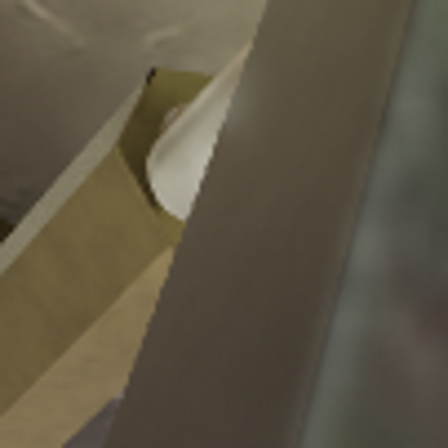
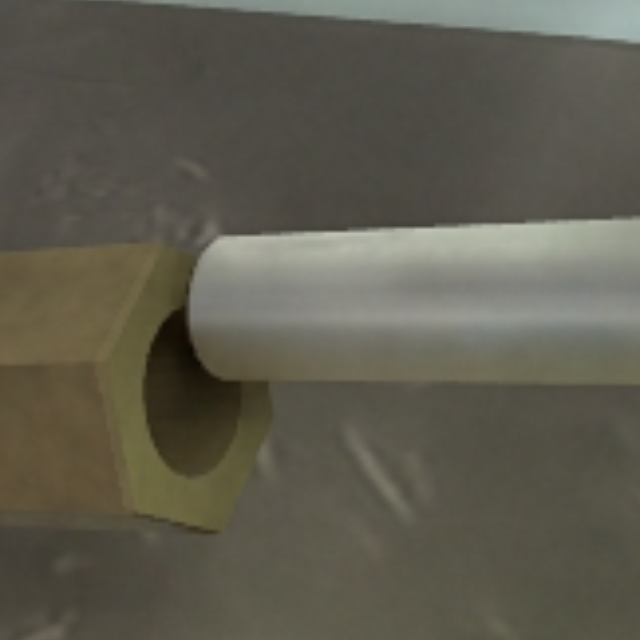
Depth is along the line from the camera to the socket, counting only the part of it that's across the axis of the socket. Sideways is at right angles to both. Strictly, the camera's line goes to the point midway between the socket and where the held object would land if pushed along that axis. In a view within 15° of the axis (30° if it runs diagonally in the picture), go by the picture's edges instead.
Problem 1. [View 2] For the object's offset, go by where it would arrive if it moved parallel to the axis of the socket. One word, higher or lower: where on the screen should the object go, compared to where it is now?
lower
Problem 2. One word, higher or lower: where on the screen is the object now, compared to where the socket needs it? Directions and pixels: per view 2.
higher
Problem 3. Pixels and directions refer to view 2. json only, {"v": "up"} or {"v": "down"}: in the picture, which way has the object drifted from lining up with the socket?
{"v": "up"}
